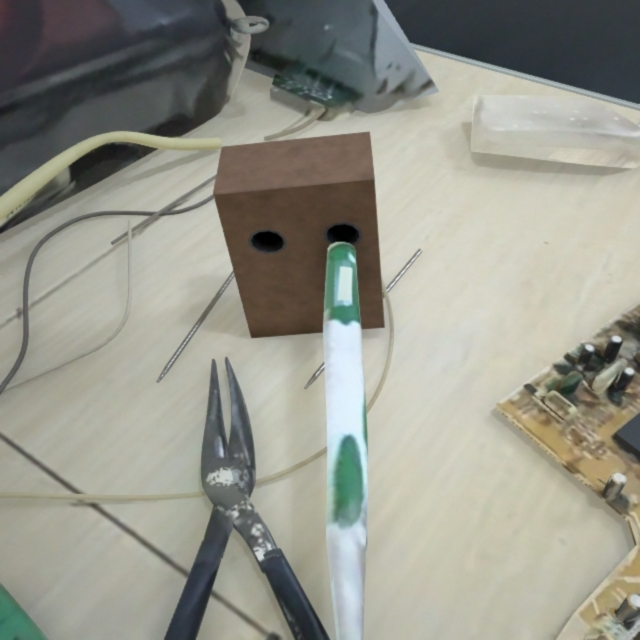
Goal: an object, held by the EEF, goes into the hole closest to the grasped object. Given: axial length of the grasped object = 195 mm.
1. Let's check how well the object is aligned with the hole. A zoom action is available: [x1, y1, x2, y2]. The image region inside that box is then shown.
[260, 180, 420, 340]
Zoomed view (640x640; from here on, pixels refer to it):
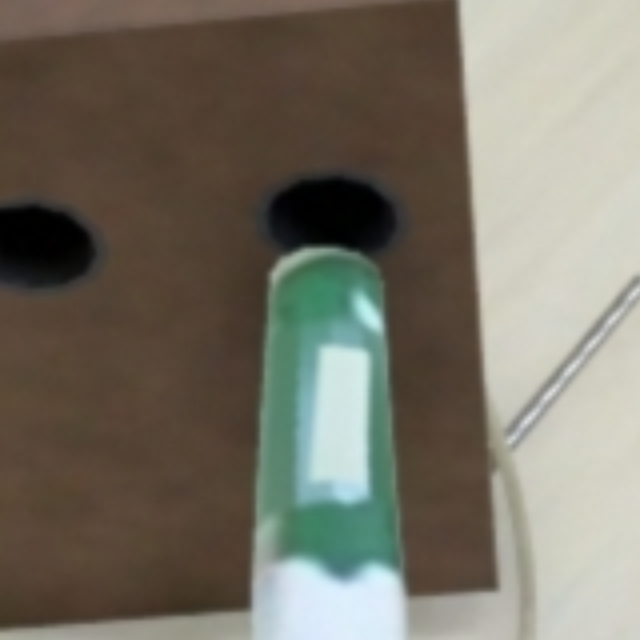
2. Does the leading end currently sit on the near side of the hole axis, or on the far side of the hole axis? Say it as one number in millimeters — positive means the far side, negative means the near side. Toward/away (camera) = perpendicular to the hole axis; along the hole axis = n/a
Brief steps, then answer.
Leading end at [326, 278], hole at [331, 220]
Gap along the axis ≈ 6.7 mm
Pushed straight in, it lands at [324, 236]
Its miss has a component of 16.4 px to the far side
Scale that way ≈ 7.95 px/mm
Offset = 16.4 / 7.95 = 2.1 mm
Answer: 2.1
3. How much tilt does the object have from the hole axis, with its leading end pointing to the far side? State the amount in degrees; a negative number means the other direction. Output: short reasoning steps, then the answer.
If it were straight, the object would be seen about 39° from end-on
It's seen about 46° from end-on
Its rear end leans 46 - 39 = 7° to the far side, so its leading end points to the near side
Answer: -7
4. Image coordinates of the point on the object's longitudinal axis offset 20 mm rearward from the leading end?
[329, 432]
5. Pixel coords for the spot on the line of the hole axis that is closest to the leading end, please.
[333, 262]
